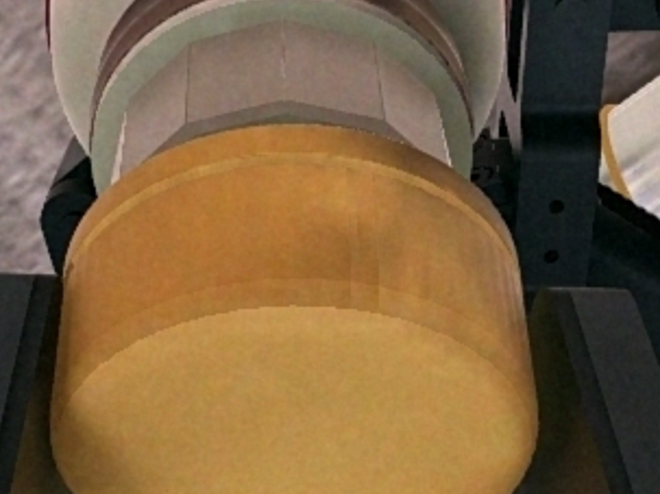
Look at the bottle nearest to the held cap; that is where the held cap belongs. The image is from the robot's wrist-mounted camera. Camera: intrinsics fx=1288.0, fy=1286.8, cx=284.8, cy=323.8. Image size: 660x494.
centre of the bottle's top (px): (285, 253)
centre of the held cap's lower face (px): (291, 294)
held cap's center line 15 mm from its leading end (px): (293, 432)
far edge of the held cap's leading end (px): (296, 426)
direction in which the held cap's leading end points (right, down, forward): [-0.01, -0.76, 0.65]
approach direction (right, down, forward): [-0.02, -0.68, 0.73]
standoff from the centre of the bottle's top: 7.7 mm
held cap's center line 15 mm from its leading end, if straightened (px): (296, 419)

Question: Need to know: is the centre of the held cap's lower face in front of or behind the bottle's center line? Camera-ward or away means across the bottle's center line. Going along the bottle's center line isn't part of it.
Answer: in front

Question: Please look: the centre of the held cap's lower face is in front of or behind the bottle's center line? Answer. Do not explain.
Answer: in front

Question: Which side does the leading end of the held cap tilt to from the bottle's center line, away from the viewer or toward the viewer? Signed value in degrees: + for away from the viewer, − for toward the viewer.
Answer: -7

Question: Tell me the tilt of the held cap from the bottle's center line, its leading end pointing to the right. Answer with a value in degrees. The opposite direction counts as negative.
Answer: +1
